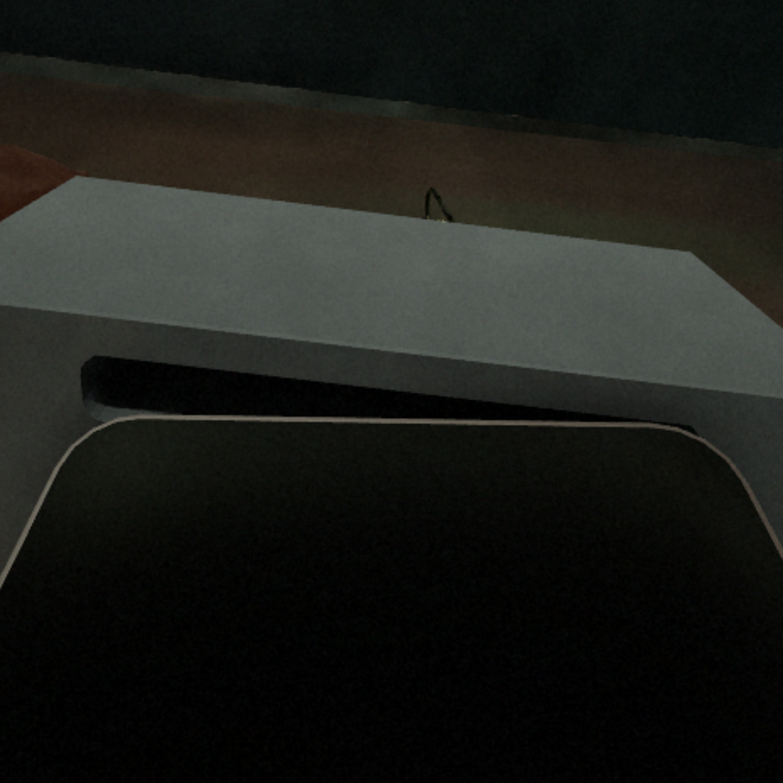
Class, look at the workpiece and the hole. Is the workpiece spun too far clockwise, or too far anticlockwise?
anticlockwise
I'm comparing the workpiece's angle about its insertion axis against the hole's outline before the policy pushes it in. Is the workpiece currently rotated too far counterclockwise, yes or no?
Yes.
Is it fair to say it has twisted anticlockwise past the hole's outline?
Yes
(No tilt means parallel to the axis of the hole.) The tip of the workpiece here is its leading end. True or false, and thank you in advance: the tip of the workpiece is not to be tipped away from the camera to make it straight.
False
